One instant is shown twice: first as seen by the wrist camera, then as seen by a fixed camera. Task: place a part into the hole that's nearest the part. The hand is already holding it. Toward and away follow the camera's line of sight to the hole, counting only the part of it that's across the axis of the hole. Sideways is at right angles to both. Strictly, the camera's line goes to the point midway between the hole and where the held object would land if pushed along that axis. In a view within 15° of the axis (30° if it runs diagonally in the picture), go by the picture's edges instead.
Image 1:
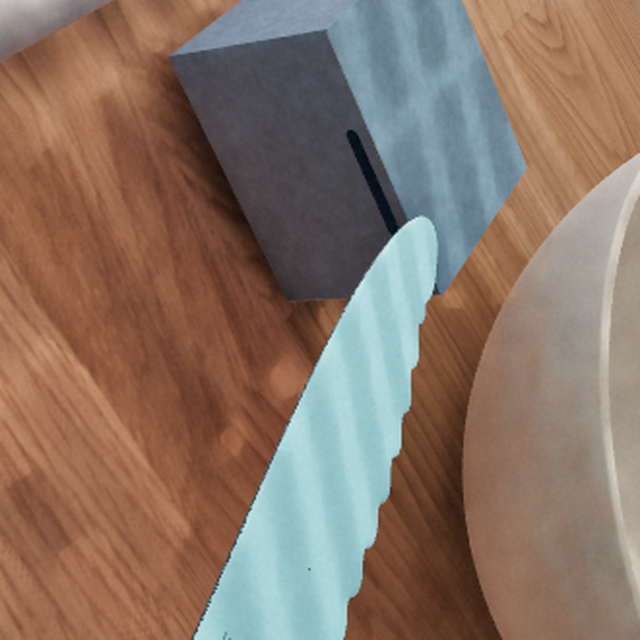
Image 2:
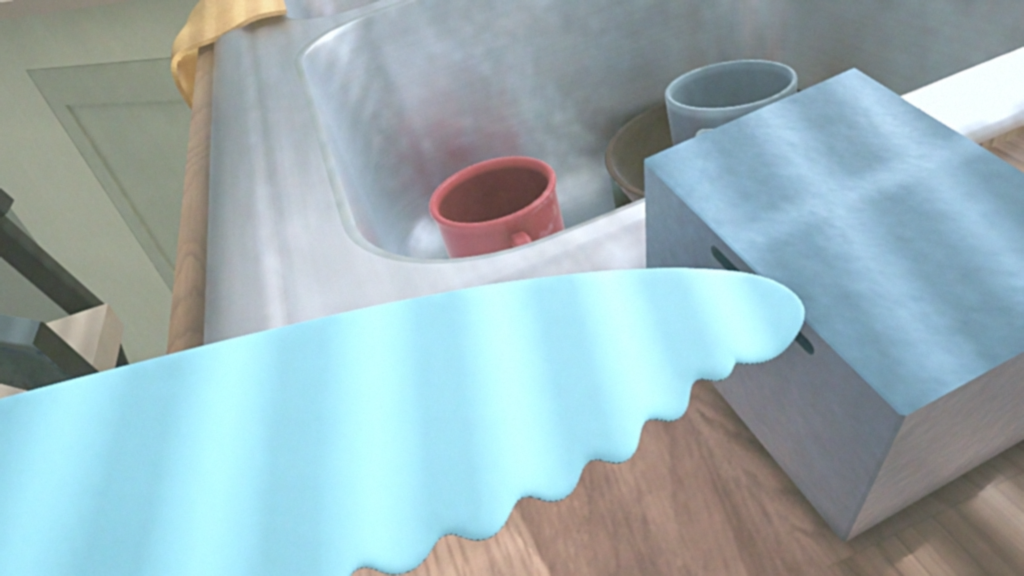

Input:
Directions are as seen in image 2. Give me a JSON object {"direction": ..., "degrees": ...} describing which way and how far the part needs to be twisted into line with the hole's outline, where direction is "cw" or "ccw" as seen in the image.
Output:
{"direction": "ccw", "degrees": 5.9}
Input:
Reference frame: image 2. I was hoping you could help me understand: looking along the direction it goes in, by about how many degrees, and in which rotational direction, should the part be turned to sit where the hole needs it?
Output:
5.9° counterclockwise
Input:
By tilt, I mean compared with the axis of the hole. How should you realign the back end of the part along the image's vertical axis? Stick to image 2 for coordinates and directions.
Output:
Tilt it down
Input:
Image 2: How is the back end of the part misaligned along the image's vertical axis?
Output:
Tilted up
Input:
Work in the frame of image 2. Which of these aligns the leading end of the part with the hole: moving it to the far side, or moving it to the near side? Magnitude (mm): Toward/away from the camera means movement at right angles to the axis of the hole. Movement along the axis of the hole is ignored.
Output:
Far side, 18.0 mm
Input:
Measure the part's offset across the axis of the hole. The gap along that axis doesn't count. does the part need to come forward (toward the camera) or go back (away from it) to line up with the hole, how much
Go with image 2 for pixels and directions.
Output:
back, 18.0 mm
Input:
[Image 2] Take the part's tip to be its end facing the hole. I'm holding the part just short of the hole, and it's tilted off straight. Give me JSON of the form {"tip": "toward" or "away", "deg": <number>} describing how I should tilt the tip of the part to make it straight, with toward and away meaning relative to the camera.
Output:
{"tip": "toward", "deg": 10.8}
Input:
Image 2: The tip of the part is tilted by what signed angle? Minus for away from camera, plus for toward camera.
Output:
-10.8°
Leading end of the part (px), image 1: (433, 230)
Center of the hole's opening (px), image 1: (373, 183)
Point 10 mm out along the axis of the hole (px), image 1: (353, 208)
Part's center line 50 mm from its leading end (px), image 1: (374, 362)
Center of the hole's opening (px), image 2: (758, 296)
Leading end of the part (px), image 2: (797, 298)
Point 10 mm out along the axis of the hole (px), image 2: (714, 318)
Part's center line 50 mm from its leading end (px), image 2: (514, 367)
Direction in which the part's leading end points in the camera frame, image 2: [0.93, -0.19, 0.32]
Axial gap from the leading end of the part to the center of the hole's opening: 3.3 mm
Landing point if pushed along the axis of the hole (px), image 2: (814, 290)
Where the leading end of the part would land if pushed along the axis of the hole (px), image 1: (439, 222)
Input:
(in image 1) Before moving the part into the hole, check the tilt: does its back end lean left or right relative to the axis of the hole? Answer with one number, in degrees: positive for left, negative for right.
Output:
-6.1
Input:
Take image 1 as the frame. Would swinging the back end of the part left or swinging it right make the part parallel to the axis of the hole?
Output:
Left
